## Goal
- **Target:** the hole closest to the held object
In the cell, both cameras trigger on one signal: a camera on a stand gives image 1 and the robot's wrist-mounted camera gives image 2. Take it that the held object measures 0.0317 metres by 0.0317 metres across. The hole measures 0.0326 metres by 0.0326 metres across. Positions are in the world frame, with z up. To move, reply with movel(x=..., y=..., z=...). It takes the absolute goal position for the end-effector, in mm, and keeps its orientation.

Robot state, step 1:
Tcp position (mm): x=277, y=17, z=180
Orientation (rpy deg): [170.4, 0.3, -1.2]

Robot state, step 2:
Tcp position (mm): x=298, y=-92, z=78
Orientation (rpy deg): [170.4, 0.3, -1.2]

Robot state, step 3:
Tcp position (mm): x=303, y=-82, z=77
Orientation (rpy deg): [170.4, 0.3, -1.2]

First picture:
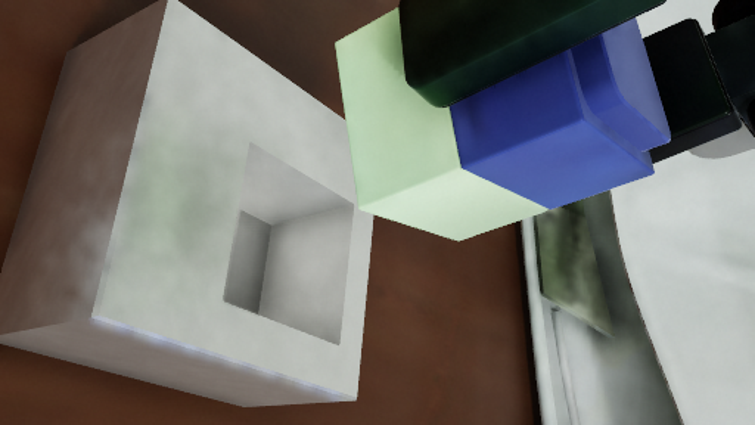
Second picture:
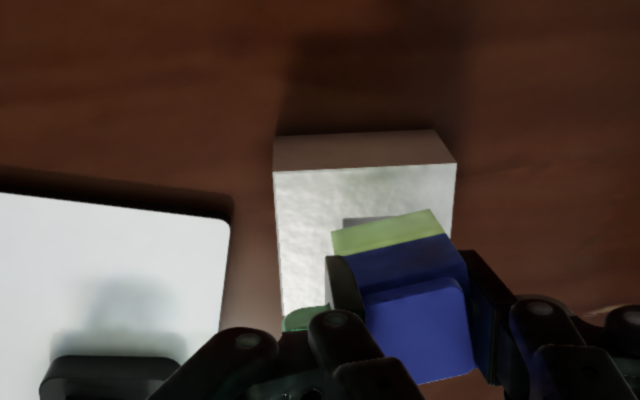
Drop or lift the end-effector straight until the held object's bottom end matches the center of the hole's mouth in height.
movel(x=303, y=-82, z=50)
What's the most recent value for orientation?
[170.4, 0.3, -1.2]
